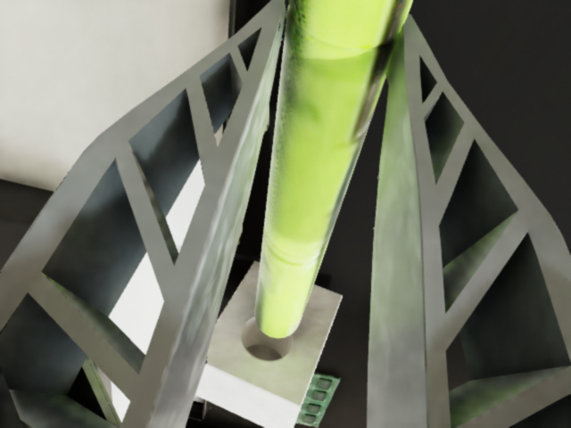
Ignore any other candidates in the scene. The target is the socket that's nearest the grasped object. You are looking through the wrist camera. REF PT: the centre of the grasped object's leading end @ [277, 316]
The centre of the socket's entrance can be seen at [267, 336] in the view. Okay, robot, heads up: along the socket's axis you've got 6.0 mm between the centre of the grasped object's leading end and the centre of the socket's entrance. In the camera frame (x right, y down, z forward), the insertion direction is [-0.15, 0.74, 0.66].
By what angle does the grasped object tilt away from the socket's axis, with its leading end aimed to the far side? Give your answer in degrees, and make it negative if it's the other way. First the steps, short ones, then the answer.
If it were straight, the grasped object would be seen about 36° from end-on
It's seen about 21° from end-on
Its rear end leans 36 - 21 = 15° to the near side, so its leading end points to the far side
Final answer: 15

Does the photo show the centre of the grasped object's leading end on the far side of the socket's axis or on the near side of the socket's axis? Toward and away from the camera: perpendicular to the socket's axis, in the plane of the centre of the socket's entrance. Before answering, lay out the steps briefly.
Leading end at [277, 316], socket at [267, 336]
Gap along the axis ≈ 6.0 mm
Pushed straight in, it lands at [275, 325]
Its miss has a component of 13.2 px to the far side
Scale that way ≈ 2.06 px/mm
Offset = 13.2 / 2.06 = 6.4 mm
Final answer: far side

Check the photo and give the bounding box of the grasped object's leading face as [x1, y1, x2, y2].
[255, 295, 300, 338]

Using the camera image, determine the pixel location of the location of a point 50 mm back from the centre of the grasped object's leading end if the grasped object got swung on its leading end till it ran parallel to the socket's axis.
[298, 229]
